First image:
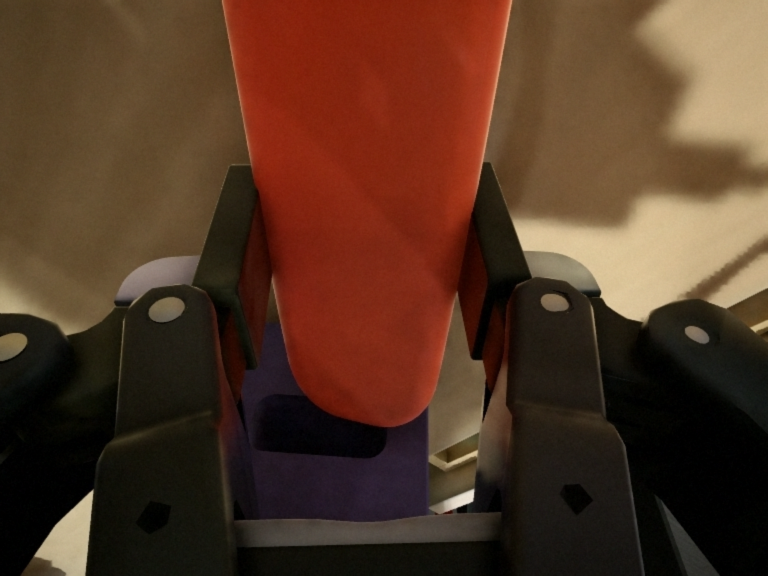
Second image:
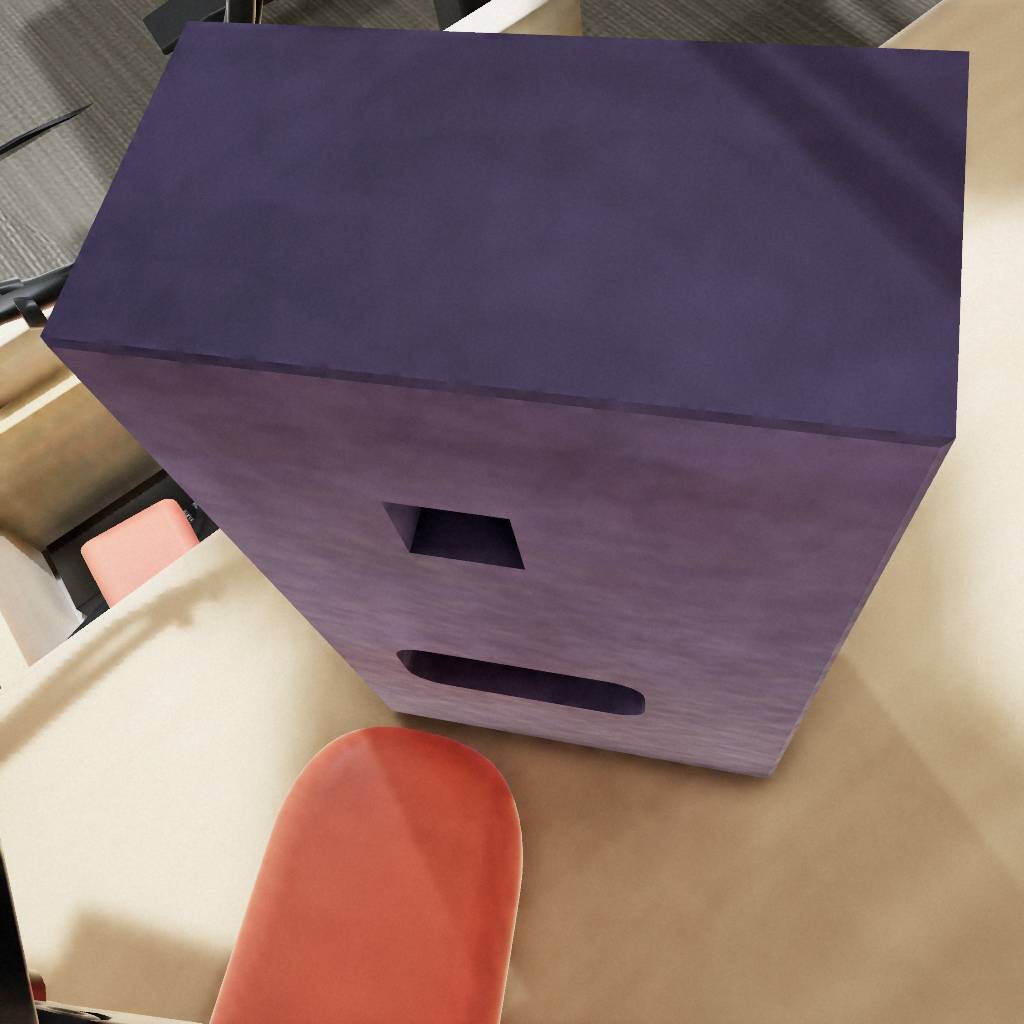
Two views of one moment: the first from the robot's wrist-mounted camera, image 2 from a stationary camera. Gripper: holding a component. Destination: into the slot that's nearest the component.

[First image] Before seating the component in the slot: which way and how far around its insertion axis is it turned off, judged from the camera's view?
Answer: clockwise 11°
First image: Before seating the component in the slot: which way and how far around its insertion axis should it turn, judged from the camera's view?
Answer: counterclockwise 11°
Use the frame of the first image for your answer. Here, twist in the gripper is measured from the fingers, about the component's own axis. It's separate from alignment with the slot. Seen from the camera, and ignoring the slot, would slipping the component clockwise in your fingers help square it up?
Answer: No
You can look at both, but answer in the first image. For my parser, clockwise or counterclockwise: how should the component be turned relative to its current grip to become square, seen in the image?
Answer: counterclockwise
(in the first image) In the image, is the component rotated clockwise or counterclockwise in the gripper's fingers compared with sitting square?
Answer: clockwise
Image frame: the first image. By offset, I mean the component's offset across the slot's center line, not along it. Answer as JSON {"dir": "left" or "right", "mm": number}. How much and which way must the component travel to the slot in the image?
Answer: {"dir": "left", "mm": 14.2}
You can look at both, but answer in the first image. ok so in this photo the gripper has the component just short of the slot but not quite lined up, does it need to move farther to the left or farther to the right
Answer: farther to the left
